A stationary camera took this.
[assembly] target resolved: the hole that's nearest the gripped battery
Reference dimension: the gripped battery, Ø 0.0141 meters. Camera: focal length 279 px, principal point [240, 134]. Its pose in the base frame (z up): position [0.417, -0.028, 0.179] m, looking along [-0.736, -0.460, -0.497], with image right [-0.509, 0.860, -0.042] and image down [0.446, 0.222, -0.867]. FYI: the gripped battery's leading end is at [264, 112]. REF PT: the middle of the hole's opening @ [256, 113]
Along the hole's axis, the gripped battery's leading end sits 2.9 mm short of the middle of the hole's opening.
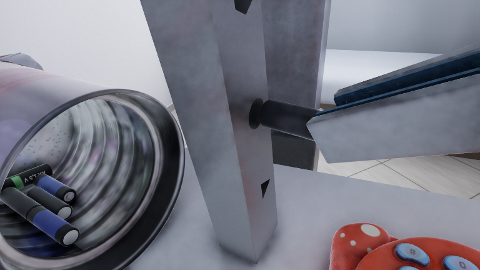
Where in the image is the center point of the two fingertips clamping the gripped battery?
[334, 124]
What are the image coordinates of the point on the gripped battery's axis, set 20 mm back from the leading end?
[299, 121]
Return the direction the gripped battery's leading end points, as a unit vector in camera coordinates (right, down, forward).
[-0.78, -0.25, 0.58]
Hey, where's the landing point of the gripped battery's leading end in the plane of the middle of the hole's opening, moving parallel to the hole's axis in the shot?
[259, 111]
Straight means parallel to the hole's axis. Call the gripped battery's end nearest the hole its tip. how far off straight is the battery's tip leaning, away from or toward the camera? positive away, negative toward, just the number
+8°
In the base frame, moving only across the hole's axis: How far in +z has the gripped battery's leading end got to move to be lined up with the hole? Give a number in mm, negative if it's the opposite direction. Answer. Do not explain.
0
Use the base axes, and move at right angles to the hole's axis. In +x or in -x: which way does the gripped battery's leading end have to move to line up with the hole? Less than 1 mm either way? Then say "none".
+x
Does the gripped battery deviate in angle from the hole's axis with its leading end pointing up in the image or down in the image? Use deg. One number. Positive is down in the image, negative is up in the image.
-2
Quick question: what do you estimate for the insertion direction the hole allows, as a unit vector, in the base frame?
[0.00, -1.00, 0.00]
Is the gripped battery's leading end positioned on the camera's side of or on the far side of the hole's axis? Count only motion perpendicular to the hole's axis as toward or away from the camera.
far side
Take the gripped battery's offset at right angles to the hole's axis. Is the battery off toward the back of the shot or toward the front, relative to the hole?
Toward the back
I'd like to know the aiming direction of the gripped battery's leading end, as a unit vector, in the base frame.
[-0.14, -0.99, -0.04]
